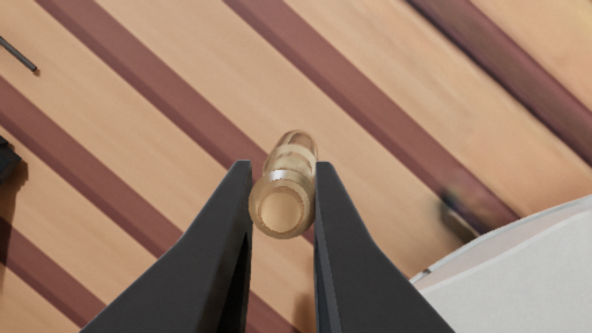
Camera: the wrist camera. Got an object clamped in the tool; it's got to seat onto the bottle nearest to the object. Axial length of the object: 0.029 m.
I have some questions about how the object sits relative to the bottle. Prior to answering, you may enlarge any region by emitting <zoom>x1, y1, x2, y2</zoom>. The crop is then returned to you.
<zoom>220, 110, 370, 260</zoom>
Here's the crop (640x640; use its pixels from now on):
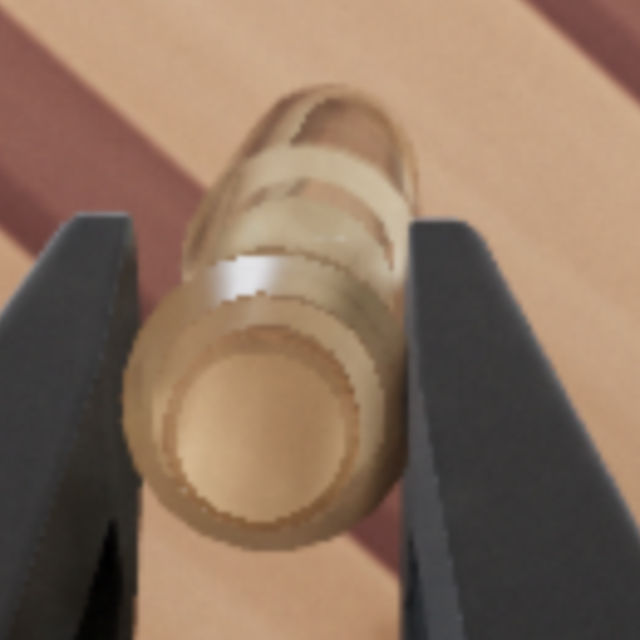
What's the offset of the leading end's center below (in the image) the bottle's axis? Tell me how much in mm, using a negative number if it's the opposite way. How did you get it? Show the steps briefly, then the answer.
Leading end at [277, 381], bottle at [295, 297]
Gap along the axis ≈ 2.8 mm
Pushed straight on, it lands at [280, 372]
Its miss has a component of 75.3 px down in the image
Scale that way ≈ 18.69 px/mm
Offset = 75.3 / 18.69 = 4.0 mm
Answer: 4.0
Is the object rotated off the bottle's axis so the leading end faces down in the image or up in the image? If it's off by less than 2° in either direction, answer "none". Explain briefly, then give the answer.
Leading end at [277, 381]
20 mm back along its center line: [265, 416]
If it were straight, that would be at [252, 465]
The difference has a component of 48.4 px up in the image
At about 22.46 px/mm, that's 48.4 / 22.46 = 2.2 mm
Its back end leans asin(2.2 / 20) = 6° that way, so its leading end points down in the image
Answer: Down
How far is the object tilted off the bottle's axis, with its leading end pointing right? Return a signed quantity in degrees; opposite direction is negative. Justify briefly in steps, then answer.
Leading end at [277, 381]
20 mm back along its center line: [265, 416]
If it were straight, that would be at [252, 465]
The difference has a component of 13.6 px right
At about 22.84 px/mm, that's 13.6 / 22.84 = 0.6 mm
Its back end leans asin(0.6 / 20) = 2° that way, so its leading end points left
Answer: -2
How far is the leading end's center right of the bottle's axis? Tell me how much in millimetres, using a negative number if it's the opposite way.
-0.8
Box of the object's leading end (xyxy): [143, 248, 410, 514]
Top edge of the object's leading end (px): [277, 246]
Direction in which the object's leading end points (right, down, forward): [0.01, -0.02, 1.00]
